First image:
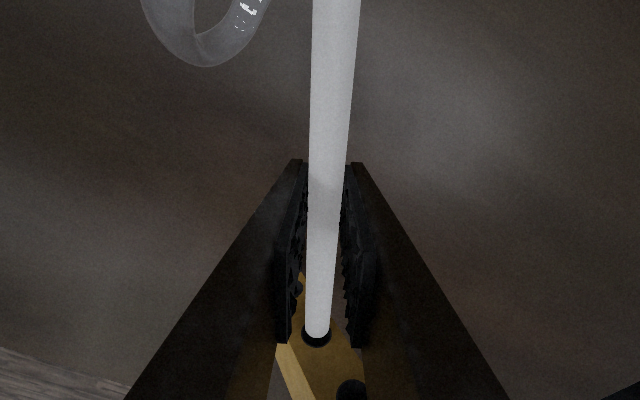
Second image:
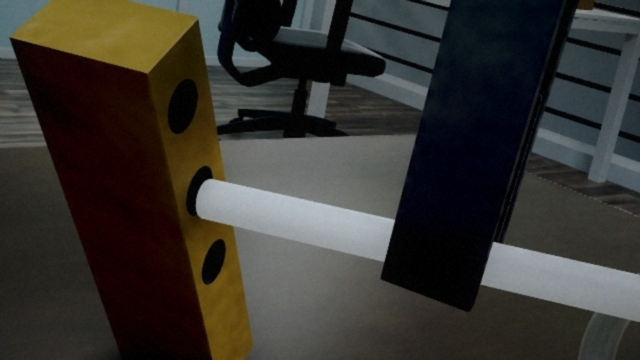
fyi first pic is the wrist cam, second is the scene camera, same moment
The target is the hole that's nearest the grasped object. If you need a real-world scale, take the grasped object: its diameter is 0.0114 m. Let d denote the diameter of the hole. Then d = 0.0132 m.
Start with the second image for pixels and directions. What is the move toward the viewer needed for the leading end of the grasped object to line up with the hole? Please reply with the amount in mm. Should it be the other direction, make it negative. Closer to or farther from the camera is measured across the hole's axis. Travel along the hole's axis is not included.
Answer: 0.4
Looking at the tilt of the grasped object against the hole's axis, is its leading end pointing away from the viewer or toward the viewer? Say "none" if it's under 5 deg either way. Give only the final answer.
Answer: none
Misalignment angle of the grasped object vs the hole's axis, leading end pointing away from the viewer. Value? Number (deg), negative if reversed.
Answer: 1.2
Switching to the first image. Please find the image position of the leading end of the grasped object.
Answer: [316, 327]
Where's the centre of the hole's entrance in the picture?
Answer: [316, 333]
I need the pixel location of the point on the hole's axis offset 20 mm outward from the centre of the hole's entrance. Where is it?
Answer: [318, 302]
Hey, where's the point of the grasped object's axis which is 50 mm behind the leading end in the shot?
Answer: [321, 246]
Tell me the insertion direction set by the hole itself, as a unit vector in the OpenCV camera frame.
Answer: [-0.05, 0.89, 0.46]
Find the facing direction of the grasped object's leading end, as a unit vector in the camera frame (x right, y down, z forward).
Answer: [-0.04, 0.86, 0.52]
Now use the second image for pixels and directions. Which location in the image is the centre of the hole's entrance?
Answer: [199, 190]
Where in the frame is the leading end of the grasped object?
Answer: [204, 198]
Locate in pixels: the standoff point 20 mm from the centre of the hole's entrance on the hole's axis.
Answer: [263, 210]
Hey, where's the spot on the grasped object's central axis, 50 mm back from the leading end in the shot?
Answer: [372, 236]
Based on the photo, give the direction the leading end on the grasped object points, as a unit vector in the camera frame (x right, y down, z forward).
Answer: [-0.92, -0.20, 0.34]
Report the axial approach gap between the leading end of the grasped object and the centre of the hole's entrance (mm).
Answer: 1.9 mm
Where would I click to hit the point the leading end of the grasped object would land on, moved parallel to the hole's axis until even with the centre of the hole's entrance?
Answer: [198, 196]
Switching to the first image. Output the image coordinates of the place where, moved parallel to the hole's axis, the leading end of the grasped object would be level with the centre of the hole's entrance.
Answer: [316, 329]
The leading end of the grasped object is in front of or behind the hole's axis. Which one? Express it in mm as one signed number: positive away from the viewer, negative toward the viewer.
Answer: 1.6
